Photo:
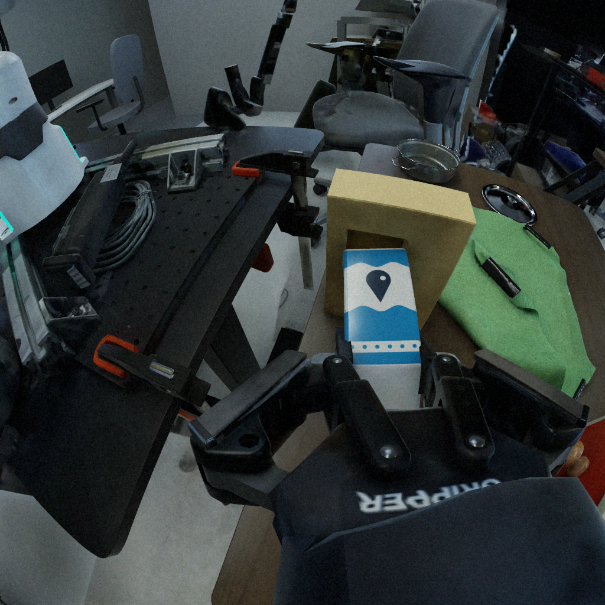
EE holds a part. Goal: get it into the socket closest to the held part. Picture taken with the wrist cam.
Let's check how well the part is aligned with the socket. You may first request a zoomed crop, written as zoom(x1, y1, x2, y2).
zoom(180, 140, 470, 430)
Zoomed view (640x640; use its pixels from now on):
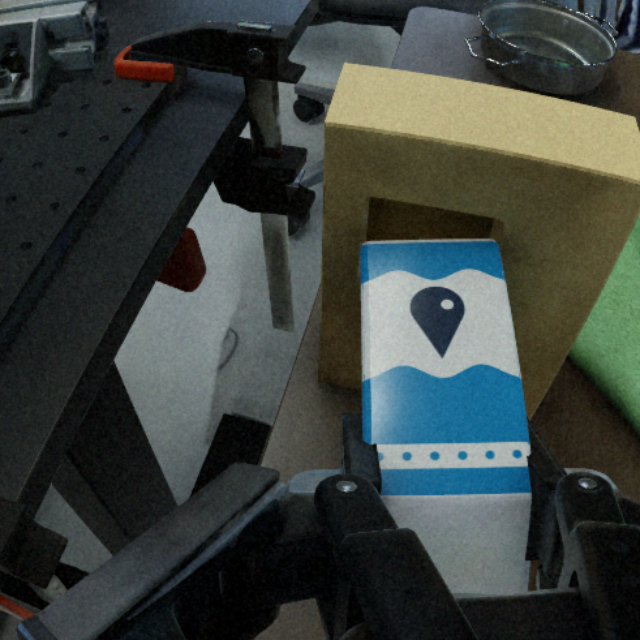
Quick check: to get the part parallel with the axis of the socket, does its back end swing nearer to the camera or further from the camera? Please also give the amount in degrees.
Nearer, 2°
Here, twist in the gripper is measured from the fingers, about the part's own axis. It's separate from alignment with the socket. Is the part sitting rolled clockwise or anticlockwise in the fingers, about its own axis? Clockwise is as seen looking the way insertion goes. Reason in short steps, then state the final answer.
Across its leading end, its midline runs from (364, 282) to (489, 278)
Square in the fingers, that would run from (364, 278) to (488, 283)
So it's rolled about 6° anticlockwise
So: Anticlockwise
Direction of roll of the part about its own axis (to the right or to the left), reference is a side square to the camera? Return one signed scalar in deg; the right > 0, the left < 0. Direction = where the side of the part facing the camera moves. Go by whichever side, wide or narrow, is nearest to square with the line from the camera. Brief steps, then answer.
Across its leading end, its midline runs from (364, 282) to (489, 278)
Square to the camera, that would run from (364, 286) to (490, 275)
So it's rolled about 5° to the right
So: 5
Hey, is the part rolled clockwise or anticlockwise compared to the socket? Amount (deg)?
Anticlockwise, 7°
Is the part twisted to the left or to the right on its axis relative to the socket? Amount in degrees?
Left, 7°
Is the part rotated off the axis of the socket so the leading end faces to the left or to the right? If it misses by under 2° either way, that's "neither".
Left
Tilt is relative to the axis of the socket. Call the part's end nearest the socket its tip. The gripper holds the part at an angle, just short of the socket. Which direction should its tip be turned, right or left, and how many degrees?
Right, 10 degrees
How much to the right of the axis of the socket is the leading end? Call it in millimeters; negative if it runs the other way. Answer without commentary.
1.3
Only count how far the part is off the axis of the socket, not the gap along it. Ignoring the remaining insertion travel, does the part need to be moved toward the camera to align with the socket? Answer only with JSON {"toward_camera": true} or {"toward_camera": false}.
{"toward_camera": true}
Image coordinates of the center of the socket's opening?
(426, 257)
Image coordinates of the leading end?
(427, 280)
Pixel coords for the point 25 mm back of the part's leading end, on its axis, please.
(433, 349)
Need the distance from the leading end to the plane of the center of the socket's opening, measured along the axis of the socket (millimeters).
3.6 mm
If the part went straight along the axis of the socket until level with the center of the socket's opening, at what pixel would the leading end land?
(428, 271)
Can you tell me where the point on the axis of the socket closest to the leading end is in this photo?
(425, 265)
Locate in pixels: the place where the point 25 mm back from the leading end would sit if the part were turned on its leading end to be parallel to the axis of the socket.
(418, 346)
